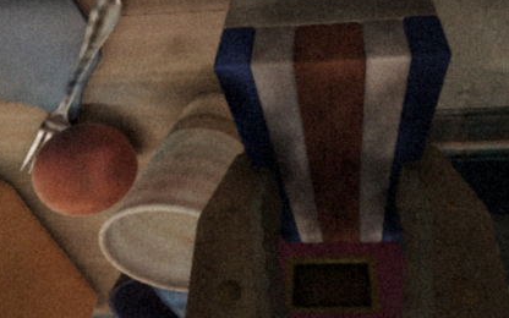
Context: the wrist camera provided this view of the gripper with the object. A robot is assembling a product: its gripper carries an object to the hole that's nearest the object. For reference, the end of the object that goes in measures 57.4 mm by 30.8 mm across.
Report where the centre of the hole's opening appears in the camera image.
(331, 282)

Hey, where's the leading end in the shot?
(339, 211)

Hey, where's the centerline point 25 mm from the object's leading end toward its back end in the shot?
(338, 190)

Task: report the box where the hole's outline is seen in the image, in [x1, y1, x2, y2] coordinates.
[292, 259, 372, 307]

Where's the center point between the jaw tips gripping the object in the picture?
(335, 138)

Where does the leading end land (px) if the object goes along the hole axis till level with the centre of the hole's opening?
(344, 279)

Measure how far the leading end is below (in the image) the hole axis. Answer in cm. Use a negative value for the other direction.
-0.15

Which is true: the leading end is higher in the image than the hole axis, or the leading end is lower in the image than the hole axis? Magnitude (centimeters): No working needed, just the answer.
Higher, 0.15 cm
